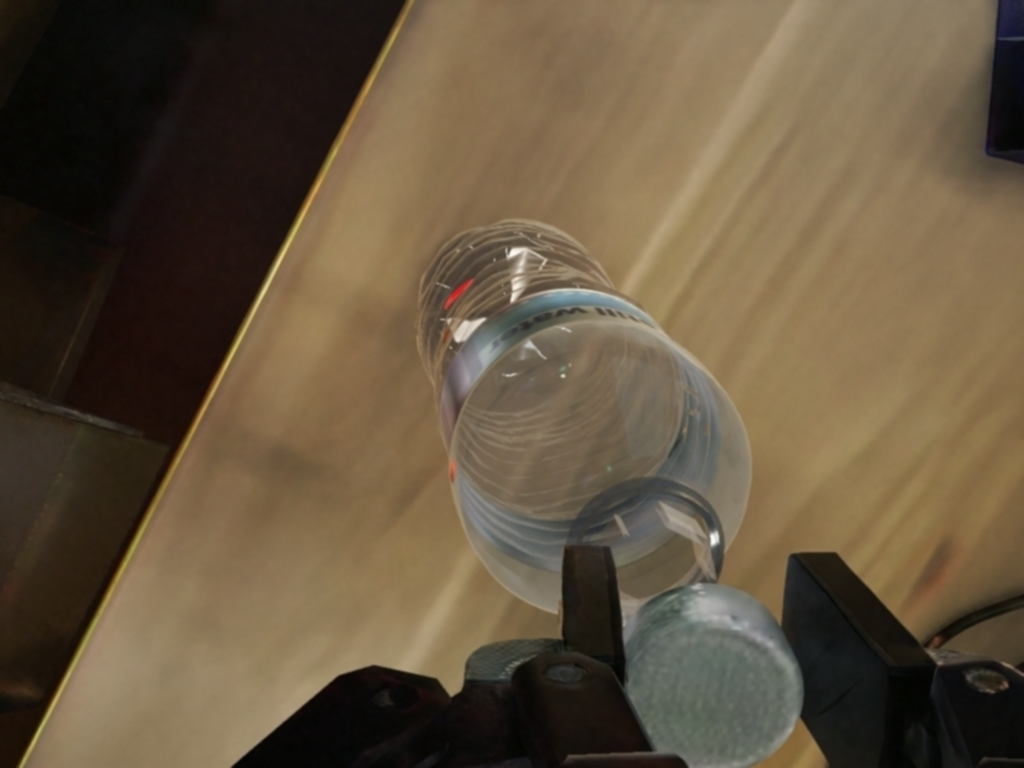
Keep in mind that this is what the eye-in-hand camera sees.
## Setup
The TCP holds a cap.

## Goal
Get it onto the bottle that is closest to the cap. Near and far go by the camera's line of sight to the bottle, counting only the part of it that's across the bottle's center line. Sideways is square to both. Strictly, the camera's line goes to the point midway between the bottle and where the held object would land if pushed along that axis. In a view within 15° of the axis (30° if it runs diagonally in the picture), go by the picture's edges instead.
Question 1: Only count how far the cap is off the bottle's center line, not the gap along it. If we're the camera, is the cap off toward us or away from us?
toward us
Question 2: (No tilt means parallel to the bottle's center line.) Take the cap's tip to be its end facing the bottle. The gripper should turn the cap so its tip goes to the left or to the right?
So the tip goes to the left.
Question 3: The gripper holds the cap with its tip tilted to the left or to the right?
The tip is tilted to the right.
